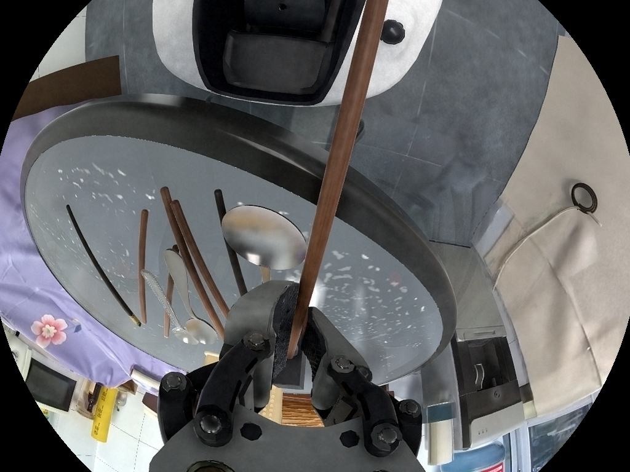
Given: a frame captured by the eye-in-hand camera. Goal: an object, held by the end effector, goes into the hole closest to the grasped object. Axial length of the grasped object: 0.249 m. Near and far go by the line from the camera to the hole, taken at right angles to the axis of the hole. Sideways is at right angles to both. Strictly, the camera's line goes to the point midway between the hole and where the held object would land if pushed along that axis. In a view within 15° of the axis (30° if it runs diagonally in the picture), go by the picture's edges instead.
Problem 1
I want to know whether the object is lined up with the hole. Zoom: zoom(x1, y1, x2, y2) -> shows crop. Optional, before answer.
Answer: zoom(250, 300, 350, 400)
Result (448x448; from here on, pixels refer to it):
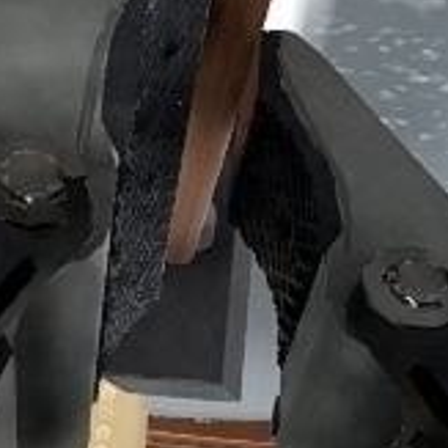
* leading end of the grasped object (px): [173, 245]
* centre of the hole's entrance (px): [187, 224]
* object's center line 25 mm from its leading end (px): [187, 191]
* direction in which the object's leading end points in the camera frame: [-0.18, 0.77, 0.61]
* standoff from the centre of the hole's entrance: 4 mm
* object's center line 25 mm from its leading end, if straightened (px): [142, 199]
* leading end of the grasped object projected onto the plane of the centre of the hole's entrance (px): [177, 251]

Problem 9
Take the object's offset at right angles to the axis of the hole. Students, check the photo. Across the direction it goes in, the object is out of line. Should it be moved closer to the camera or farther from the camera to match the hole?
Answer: Farther

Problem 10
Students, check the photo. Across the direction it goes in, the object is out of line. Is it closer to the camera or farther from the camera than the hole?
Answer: Closer

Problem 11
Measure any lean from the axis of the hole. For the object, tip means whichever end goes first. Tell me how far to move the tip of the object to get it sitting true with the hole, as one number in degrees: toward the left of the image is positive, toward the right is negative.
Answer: -15.7°

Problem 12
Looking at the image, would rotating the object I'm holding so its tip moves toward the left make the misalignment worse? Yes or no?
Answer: Yes
